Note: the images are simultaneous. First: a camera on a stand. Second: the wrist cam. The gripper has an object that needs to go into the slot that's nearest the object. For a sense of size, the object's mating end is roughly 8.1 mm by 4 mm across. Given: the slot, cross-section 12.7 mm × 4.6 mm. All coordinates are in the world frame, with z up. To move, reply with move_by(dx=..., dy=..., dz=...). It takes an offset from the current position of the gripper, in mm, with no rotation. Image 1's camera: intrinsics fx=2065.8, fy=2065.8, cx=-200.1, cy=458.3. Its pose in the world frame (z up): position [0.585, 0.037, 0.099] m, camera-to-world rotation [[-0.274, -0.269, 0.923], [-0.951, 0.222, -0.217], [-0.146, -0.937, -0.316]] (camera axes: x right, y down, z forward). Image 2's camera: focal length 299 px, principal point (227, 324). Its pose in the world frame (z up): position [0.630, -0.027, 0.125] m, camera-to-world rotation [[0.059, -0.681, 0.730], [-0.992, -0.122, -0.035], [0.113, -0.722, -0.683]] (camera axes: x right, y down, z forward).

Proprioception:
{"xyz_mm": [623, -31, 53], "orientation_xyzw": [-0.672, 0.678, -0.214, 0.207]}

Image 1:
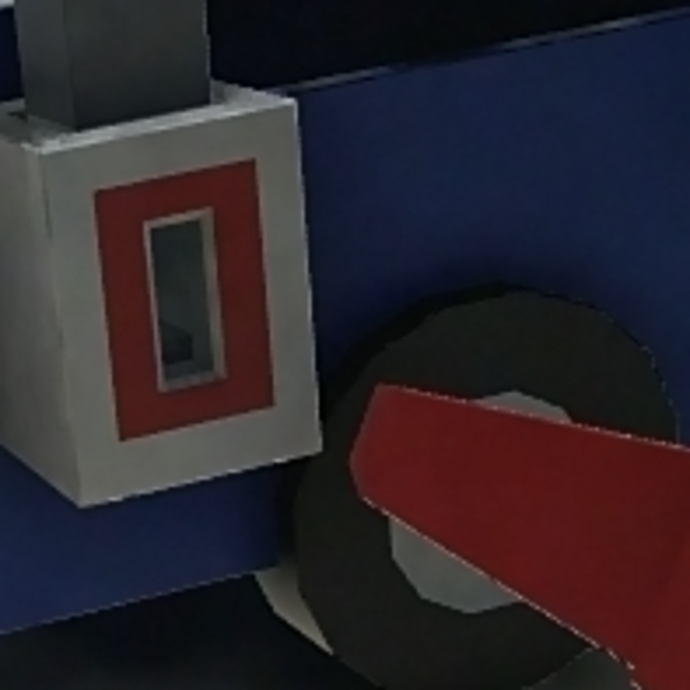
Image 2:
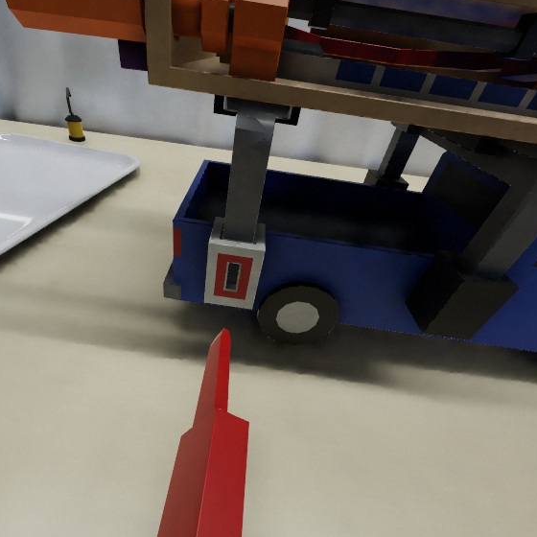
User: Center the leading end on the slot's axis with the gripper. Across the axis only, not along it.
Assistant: move_by(dx=0, dy=0, dz=2)
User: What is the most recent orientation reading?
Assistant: [-0.672, 0.678, -0.214, 0.207]
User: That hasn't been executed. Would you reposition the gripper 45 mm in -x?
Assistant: move_by(dx=-45, dy=0, dz=0)
